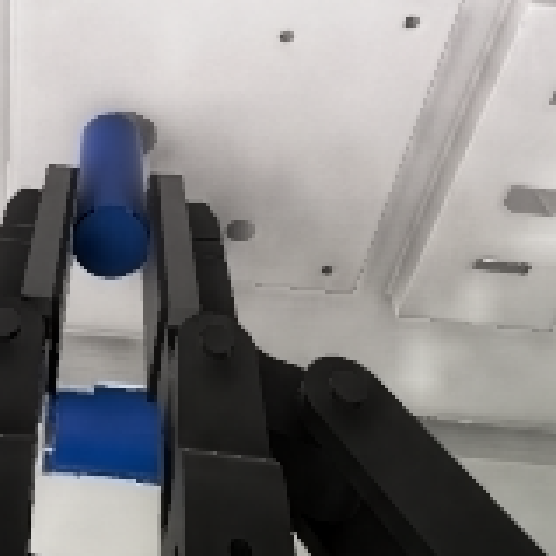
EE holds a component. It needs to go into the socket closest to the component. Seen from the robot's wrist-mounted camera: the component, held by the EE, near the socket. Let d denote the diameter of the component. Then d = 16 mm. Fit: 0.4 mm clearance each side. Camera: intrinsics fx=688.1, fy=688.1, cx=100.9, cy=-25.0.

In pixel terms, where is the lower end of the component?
(111, 141)

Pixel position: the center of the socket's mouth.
(125, 136)

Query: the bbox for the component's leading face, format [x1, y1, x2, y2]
[81, 112, 140, 169]

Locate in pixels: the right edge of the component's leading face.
(140, 142)

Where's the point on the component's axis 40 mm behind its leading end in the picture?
(110, 219)

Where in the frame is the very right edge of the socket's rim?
(156, 138)

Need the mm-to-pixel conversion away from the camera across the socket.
2.8

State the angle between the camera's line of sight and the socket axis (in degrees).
41 deg

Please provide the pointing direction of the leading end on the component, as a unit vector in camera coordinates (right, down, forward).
[0.01, -0.18, 0.98]

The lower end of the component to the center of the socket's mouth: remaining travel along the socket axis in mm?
6.4 mm

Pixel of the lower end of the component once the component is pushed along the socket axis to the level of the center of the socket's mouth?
(112, 125)

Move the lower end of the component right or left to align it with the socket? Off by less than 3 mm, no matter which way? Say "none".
right

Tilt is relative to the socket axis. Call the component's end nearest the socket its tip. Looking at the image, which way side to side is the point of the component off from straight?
Left

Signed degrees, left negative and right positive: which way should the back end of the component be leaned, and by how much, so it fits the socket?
-2°

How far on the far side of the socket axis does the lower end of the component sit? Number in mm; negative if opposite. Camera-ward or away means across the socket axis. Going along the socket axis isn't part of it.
-3.7

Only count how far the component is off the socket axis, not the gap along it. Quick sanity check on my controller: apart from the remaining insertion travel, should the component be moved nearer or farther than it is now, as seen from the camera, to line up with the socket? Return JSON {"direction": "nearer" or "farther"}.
{"direction": "farther"}

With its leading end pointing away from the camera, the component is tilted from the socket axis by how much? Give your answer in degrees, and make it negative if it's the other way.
18
